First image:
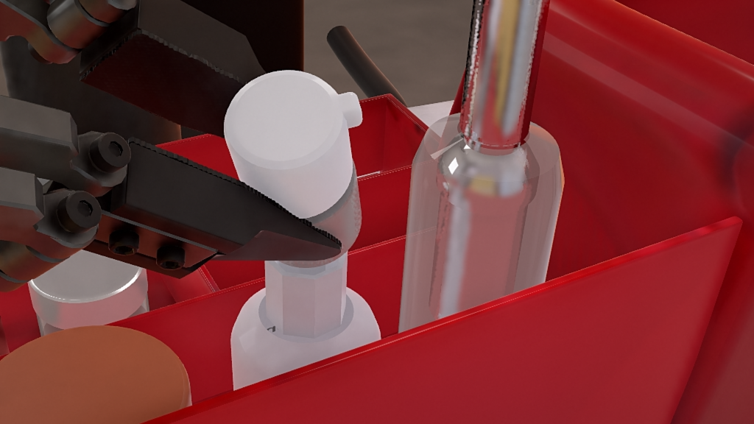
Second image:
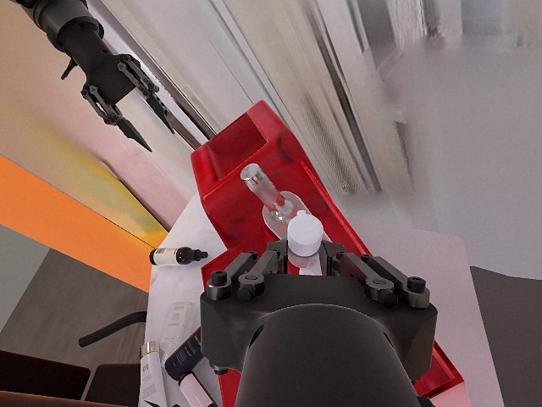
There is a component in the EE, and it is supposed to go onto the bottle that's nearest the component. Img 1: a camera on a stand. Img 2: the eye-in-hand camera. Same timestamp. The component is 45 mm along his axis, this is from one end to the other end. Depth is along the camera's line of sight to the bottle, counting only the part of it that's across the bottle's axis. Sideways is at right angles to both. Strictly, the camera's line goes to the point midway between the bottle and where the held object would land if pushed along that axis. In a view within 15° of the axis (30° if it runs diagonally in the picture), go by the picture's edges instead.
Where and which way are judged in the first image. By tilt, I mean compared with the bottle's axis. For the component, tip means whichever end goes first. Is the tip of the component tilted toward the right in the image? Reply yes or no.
yes
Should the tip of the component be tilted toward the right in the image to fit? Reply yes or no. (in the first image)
no
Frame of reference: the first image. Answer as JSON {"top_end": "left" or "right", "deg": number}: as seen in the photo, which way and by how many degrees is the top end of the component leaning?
{"top_end": "left", "deg": 6}
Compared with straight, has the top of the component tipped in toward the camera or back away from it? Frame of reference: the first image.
It has tipped 27 degrees in toward the camera.
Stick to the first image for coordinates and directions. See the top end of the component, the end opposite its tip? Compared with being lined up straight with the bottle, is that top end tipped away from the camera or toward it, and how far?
Toward the camera, 27 degrees.
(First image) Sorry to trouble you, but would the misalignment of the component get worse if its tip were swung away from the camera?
Yes
